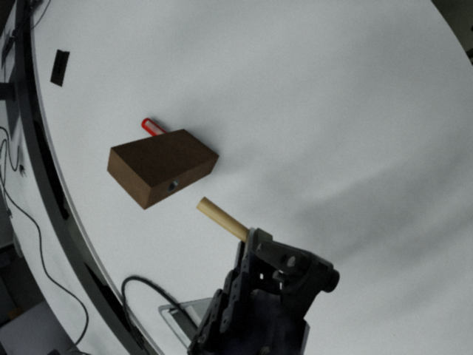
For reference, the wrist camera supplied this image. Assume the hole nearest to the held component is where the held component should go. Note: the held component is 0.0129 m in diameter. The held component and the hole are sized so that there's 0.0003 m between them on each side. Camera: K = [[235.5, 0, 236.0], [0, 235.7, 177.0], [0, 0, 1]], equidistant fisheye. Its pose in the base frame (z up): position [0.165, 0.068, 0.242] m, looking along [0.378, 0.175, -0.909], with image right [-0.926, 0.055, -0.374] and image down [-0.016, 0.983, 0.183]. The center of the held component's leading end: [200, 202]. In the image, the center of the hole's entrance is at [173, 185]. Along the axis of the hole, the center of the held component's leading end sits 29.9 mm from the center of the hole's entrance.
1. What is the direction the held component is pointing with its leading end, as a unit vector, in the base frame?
[0.79, -0.60, 0.13]
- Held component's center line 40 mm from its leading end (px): [237, 229]
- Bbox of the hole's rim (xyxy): [167, 180, 178, 191]

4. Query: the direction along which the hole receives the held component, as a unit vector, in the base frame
[0.80, -0.60, 0.00]

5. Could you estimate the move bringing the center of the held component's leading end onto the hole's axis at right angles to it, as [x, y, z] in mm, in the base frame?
[2.7, 3.7, 2.1]

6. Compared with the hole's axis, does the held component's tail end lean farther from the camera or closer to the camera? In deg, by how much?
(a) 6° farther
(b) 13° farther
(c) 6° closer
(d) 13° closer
a

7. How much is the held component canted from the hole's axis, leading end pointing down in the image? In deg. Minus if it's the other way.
+4

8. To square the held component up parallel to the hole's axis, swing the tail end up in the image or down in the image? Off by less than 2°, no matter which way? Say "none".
Down

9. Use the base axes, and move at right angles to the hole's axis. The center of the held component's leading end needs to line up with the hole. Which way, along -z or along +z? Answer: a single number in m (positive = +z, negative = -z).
+0.002
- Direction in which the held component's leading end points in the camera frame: [-0.81, -0.58, 0.08]
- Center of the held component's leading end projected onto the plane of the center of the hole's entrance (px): [176, 181]
